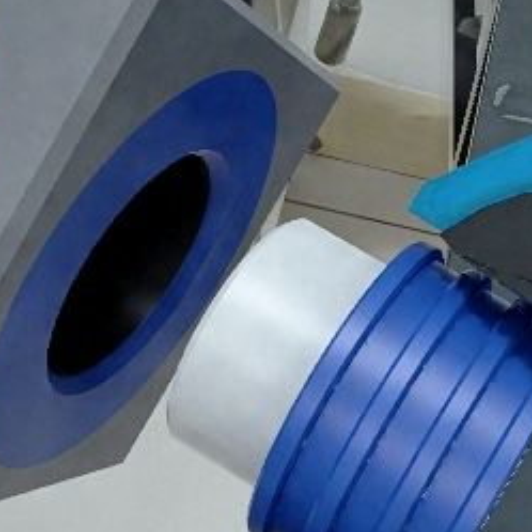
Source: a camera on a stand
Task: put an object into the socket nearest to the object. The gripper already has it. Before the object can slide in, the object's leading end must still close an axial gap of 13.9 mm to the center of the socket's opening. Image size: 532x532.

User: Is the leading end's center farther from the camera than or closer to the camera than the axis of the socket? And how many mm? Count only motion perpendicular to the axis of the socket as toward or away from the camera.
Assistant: 0.2 mm farther
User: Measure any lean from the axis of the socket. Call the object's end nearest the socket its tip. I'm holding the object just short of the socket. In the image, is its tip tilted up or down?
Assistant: Down
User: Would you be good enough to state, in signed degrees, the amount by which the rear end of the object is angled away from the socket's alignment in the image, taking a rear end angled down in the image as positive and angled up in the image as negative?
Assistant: -2°
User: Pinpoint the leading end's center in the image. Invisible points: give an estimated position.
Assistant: [237, 326]
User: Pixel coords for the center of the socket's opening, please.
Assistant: [143, 274]
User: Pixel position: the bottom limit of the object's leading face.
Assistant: [170, 437]
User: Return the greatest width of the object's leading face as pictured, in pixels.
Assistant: 257
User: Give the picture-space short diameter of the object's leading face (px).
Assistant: 68
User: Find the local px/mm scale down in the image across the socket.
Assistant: 7.9
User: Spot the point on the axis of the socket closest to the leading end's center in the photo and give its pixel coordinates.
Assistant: [233, 332]
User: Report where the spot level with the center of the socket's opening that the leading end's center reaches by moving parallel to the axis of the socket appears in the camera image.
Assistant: [147, 269]
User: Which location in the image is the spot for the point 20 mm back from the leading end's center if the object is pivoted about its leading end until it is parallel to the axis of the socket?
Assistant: [371, 411]
